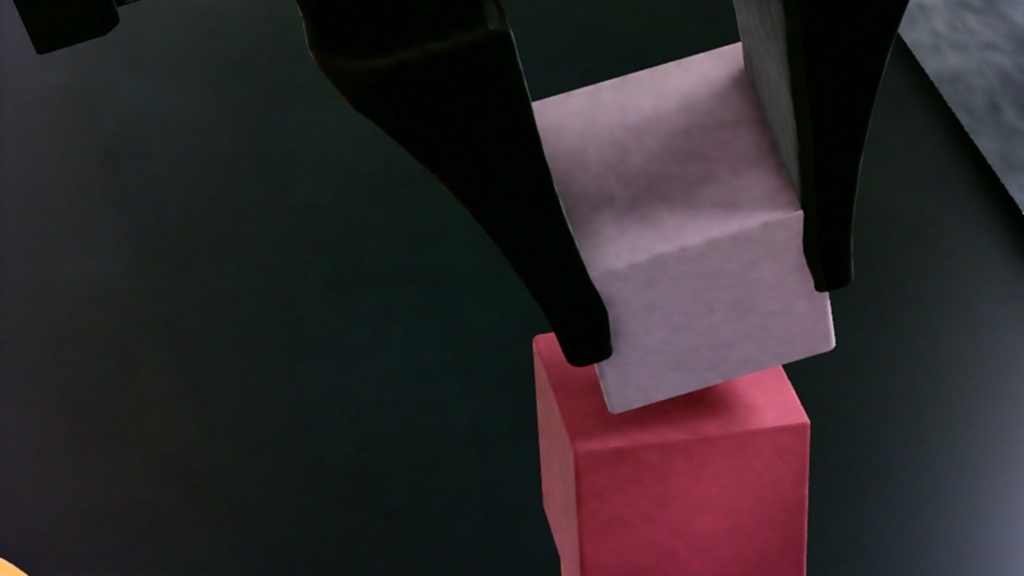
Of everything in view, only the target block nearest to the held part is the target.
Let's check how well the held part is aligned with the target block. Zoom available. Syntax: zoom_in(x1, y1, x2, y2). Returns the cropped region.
zoom_in(440, 0, 950, 510)
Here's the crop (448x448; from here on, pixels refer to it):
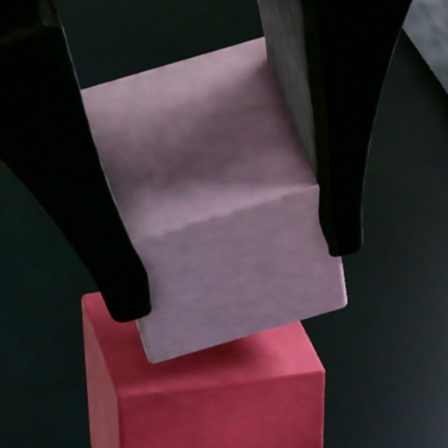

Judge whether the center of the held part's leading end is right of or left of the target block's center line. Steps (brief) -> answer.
Bottom at (222,260), target block at (198,327)
Gap along the axis ≈ 14.2 mm
Pushed straight on, it lands at (222,328)
Its miss has a component of 24.0 px right
Scale that way ≈ 5.64 px/mm
Offset = 24.0 / 5.64 = 4.3 mm
=> right

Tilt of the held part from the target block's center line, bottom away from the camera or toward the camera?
away

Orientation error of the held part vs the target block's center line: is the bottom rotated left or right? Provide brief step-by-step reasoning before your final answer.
Bottom at (222,260)
30 mm back along its center line: (198,147)
If it were straight, that would be at (222,106)
The difference has a component of 24.5 px left
At about 6.13 px/mm, that's 24.5 / 6.13 = 4.0 mm
Its tail end leans asin(4.0 / 30) = 8° that way, so its bottom points right
=> right

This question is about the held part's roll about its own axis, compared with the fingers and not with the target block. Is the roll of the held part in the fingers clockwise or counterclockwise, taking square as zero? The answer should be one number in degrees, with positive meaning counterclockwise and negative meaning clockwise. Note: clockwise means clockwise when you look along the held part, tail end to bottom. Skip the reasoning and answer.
0

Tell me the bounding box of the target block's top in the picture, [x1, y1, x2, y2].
[78, 263, 328, 398]

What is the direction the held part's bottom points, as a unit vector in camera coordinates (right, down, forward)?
[0.20, 0.61, 0.76]

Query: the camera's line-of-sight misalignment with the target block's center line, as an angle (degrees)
57
